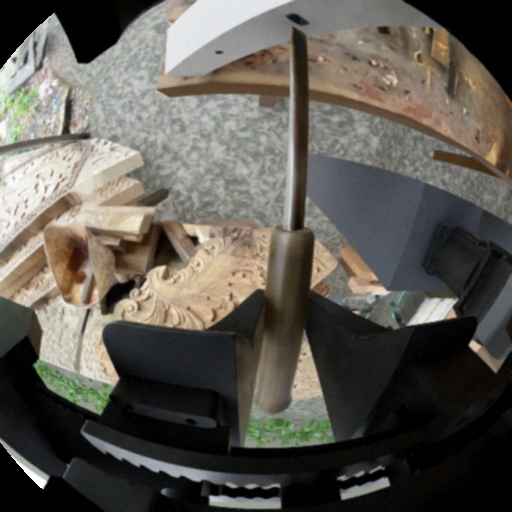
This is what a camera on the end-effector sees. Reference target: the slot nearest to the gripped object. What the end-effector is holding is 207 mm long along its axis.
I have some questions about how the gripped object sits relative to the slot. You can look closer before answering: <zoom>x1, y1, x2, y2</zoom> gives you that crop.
<zoom>240, 0, 370, 130</zoom>
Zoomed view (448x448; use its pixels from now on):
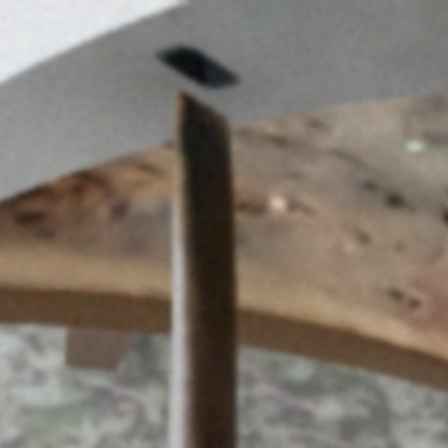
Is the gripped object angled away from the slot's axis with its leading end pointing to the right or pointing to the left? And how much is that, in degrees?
0 degrees
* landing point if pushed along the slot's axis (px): [200, 62]
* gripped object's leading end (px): [202, 104]
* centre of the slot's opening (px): [198, 68]
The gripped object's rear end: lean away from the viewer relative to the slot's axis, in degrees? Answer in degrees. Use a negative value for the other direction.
-9
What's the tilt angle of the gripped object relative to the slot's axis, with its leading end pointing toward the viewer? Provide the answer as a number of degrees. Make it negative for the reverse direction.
-9
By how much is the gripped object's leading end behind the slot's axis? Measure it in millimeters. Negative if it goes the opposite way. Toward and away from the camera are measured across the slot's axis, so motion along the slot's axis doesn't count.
-2
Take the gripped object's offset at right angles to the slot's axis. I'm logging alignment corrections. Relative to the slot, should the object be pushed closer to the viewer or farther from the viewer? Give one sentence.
It should be pushed farther from the viewer.
